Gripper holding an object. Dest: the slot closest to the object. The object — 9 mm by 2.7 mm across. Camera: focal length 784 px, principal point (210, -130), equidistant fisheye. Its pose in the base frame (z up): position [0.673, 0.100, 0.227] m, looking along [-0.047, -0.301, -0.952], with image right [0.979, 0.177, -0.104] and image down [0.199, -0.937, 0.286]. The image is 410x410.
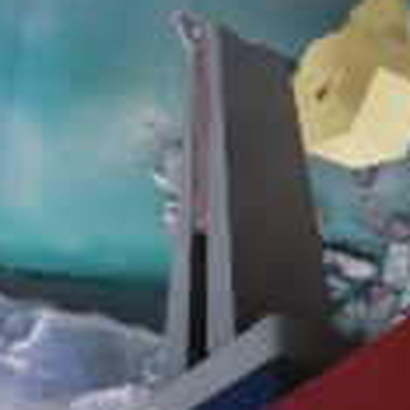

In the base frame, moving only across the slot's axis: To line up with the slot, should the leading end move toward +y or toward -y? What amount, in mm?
1 mm +y
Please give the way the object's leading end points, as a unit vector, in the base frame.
[0.85, -0.40, -0.33]
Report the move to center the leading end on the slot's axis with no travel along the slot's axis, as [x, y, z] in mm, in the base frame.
[-0.4, 1.1, -2.5]
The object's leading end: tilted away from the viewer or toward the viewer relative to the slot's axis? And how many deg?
Hard to tell from this view: somewhere between 23.0° toward and 7.0° away. I'd look again from closer, or from another side.
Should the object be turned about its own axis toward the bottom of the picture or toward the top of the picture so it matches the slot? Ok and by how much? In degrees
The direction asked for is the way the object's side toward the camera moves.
Unclear from this view: somewhere between 4.0° up and 34.0° down. A closer look or another angle would help.
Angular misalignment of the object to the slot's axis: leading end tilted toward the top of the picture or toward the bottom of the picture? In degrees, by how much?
Hard to tell from this view: probably between 21.0° up and 9.0° down. A closer look or another angle would help.
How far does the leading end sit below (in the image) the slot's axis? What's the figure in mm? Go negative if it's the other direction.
+2
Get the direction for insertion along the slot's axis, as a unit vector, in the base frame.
[0.86, -0.39, -0.32]
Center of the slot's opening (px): (329, 86)
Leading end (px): (286, 77)
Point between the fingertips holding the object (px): (239, 63)
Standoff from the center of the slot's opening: 14 mm
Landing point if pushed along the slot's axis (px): (329, 95)
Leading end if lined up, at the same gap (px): (285, 67)
